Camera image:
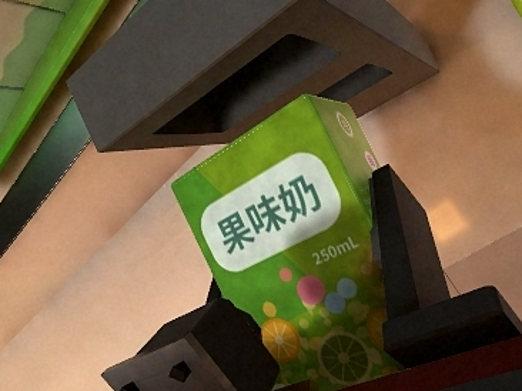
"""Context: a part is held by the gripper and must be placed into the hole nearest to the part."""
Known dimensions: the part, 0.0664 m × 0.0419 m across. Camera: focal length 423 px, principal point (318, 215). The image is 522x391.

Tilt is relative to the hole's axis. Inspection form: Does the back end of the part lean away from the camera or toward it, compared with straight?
The back end leans 2° toward the camera.

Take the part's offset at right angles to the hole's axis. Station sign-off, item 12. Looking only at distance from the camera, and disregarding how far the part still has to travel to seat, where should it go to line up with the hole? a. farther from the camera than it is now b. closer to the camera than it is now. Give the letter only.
b

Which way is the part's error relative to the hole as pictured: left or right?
Left

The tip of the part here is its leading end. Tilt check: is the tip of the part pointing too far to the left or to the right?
left

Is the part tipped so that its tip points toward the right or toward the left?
Its tip points toward the left.
